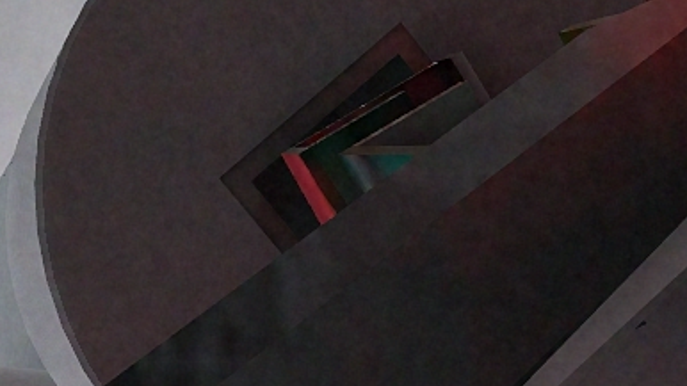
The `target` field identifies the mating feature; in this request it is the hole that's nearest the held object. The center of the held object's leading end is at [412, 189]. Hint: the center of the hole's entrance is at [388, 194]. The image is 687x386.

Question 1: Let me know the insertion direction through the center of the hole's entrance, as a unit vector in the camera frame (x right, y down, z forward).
[-0.21, 0.00, 0.98]
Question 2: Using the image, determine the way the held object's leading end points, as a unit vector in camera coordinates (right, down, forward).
[-0.12, -0.13, 0.98]
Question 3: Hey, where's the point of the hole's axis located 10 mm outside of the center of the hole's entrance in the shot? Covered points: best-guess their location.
[414, 186]
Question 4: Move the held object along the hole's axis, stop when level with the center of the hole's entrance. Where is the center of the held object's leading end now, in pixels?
[400, 192]
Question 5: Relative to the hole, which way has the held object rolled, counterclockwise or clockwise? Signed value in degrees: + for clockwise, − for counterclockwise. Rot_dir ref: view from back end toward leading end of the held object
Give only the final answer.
10
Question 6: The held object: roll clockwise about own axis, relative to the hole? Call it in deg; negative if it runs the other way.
10
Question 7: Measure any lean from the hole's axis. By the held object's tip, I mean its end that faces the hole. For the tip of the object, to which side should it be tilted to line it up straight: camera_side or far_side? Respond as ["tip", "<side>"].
["tip", "camera_side"]
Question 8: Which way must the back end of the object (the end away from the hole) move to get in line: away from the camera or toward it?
Away from the camera
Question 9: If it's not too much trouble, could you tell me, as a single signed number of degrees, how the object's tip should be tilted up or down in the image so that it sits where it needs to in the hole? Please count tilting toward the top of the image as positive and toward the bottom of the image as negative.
-5°
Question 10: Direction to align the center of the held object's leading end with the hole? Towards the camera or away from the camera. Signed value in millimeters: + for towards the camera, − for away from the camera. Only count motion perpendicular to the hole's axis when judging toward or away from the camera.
1.6
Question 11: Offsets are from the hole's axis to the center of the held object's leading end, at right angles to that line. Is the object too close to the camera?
No.
